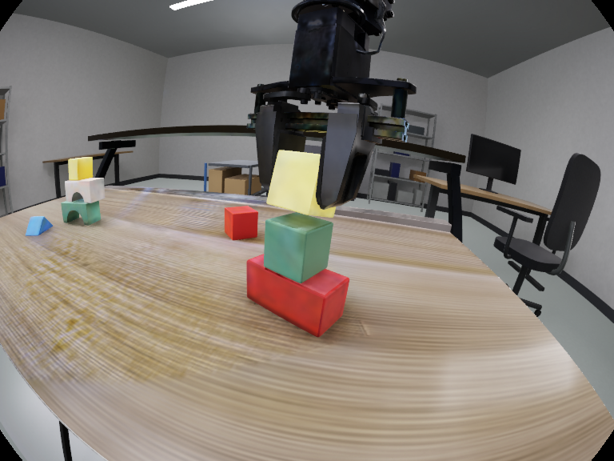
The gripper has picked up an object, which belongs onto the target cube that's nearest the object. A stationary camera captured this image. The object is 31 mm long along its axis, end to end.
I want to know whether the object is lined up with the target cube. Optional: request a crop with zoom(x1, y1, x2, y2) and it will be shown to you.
zoom(220, 130, 350, 260)
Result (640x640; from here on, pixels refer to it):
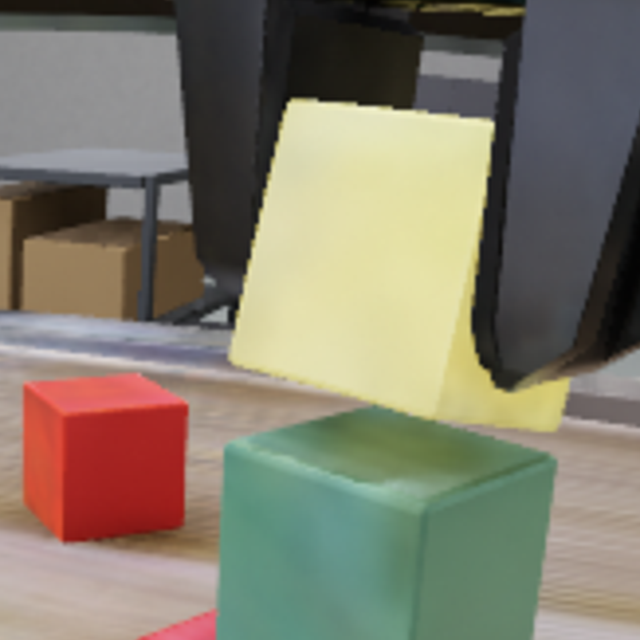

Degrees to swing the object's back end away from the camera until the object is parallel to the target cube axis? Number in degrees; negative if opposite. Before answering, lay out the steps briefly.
If it were straight, the object would be seen about 76° from end-on
It's seen about 86° from end-on
Its back end leans 86 - 76 = 10° away from the camera, so its bottom points toward the camera
So: -10

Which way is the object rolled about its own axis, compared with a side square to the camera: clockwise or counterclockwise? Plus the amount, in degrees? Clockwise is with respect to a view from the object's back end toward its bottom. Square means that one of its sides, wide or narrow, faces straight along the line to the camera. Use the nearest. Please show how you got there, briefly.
Across its bottom, its midline runs from (302, 372) to (502, 428)
Square to the camera, that would run from (276, 371) to (517, 426)
So it's rolled about 33° clockwise
So: 33° clockwise

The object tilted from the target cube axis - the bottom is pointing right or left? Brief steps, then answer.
Bottom at (397, 398)
30 mm back along its center line: (455, 146)
If it were straight, that would be at (422, 138)
The difference has a component of 34.5 px right
At about 8.86 px/mm, that's 34.5 / 8.86 = 3.9 mm
Its back end leans asin(3.9 / 30) = 7° that way, so its bottom points left
So: left

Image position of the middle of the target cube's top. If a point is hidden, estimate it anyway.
(395, 445)

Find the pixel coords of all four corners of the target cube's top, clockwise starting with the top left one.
(219, 438), (373, 401), (563, 453), (424, 504)

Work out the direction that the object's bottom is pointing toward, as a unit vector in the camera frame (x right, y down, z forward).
[-0.22, 0.96, 0.14]

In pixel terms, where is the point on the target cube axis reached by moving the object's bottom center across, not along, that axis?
(399, 397)
